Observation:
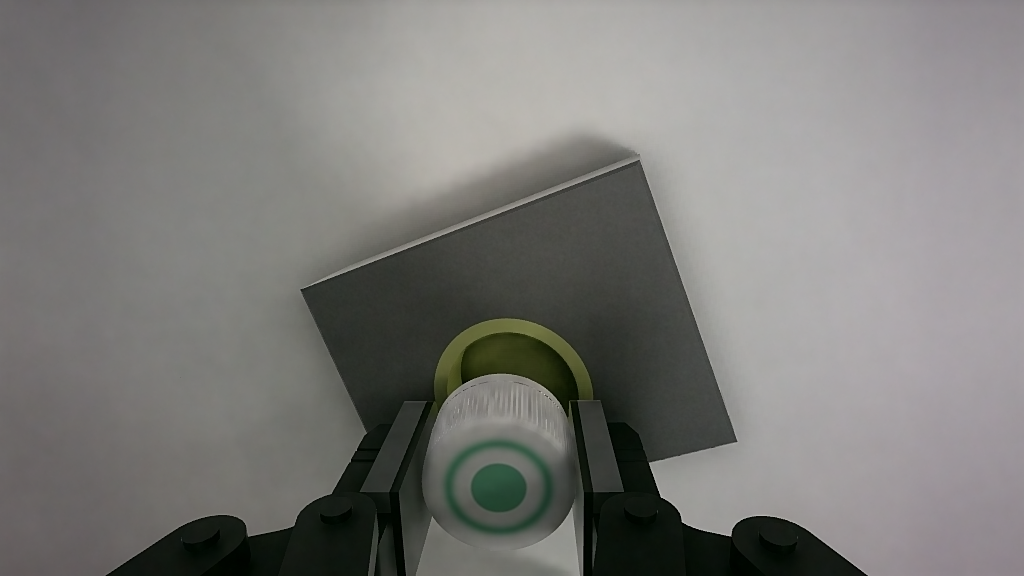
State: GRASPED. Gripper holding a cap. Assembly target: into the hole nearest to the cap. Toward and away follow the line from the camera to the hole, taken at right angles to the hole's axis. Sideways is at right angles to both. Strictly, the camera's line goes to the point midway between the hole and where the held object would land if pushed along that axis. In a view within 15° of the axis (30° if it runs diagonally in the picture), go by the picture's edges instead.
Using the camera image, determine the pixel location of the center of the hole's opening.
(511, 396)
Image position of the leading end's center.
(502, 435)
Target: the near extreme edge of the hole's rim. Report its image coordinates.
(537, 339)
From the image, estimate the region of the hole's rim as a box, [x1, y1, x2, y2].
[447, 332, 578, 456]
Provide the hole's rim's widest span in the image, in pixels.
135
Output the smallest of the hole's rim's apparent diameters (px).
120
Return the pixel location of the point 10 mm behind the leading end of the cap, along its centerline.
(500, 460)
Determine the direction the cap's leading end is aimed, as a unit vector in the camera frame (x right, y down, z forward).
[0.02, -0.29, 0.96]
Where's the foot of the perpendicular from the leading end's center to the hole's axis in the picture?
(500, 420)
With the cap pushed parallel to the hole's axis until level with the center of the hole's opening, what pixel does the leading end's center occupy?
(513, 409)
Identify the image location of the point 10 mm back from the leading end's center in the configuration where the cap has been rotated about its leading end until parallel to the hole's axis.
(491, 458)
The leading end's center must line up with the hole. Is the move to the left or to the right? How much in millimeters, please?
1.7 mm left
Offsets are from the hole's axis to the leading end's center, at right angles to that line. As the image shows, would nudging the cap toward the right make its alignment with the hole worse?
Yes
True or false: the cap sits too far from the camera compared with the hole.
True
